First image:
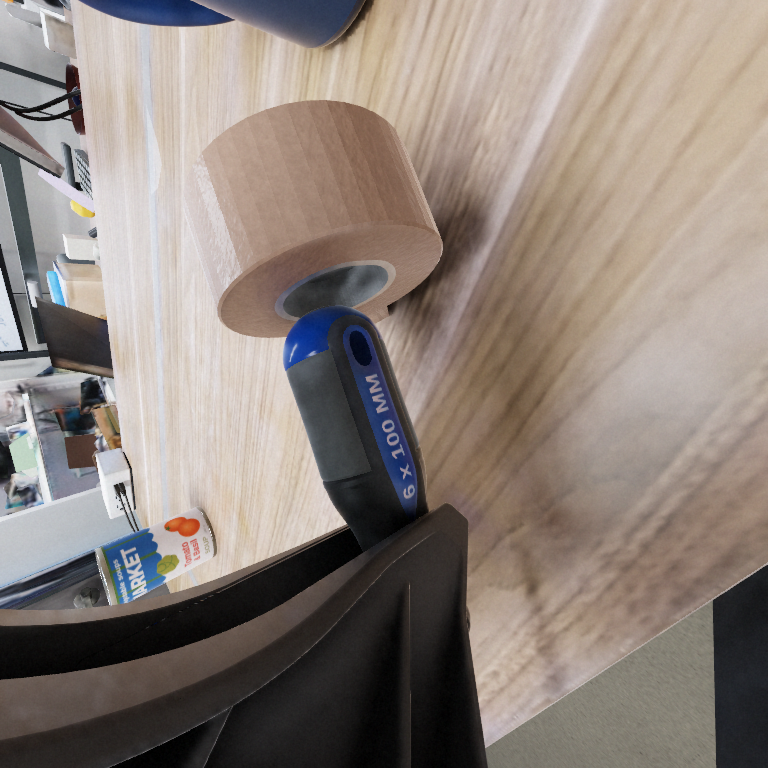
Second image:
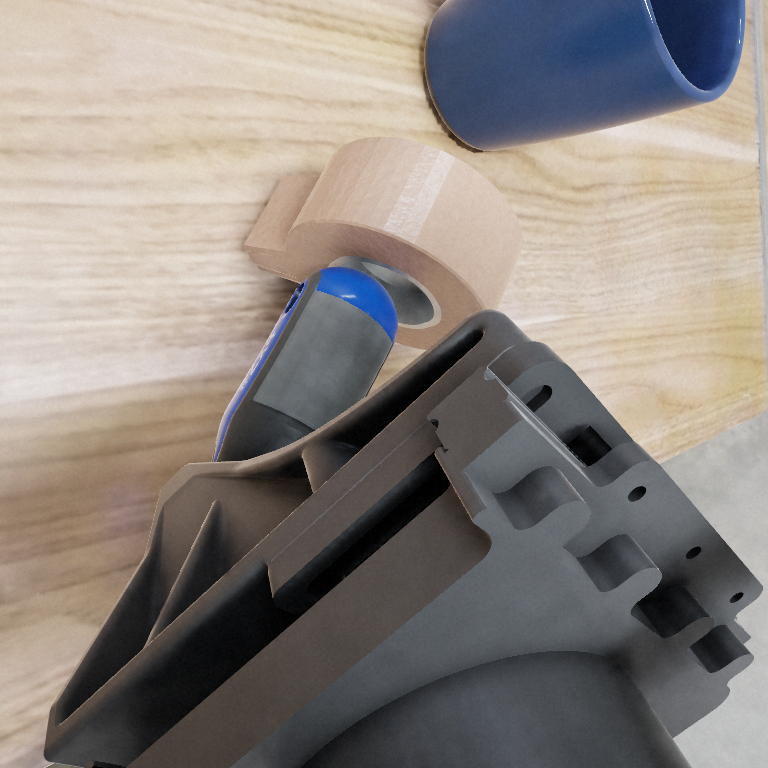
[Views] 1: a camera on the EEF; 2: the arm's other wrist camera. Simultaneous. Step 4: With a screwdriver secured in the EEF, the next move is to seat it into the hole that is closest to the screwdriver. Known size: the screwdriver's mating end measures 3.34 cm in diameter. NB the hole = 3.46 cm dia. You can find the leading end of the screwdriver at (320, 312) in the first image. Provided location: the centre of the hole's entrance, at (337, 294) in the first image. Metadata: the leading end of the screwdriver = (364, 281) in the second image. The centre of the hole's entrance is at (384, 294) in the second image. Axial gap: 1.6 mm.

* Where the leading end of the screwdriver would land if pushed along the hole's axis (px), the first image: (319, 307)

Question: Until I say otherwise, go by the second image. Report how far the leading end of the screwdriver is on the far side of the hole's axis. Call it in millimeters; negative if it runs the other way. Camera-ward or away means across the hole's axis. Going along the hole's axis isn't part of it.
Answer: -5.8
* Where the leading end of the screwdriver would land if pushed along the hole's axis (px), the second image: (366, 277)
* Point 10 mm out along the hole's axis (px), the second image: (371, 320)
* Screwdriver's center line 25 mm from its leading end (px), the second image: (328, 348)
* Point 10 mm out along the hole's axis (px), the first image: (347, 323)

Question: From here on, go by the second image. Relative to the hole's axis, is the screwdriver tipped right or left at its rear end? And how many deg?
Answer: 2 degrees left

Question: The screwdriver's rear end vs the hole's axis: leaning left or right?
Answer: Left
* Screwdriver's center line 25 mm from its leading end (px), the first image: (344, 382)
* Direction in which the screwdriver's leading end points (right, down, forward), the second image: [0.42, -0.85, 0.31]
